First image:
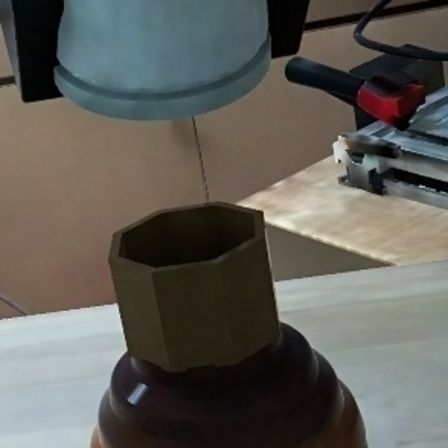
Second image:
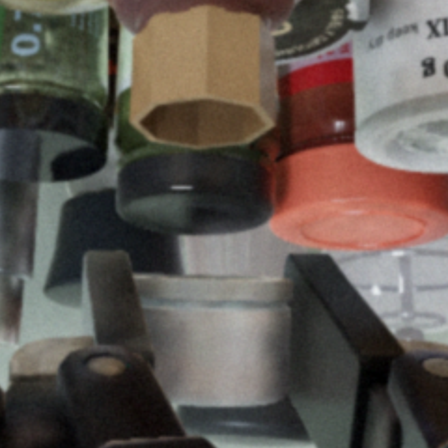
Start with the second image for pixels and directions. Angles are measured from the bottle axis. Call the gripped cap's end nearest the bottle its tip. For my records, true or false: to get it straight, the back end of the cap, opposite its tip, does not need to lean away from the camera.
True
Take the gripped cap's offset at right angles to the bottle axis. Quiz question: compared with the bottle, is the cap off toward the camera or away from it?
Away from it
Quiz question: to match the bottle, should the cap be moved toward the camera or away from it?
Toward it
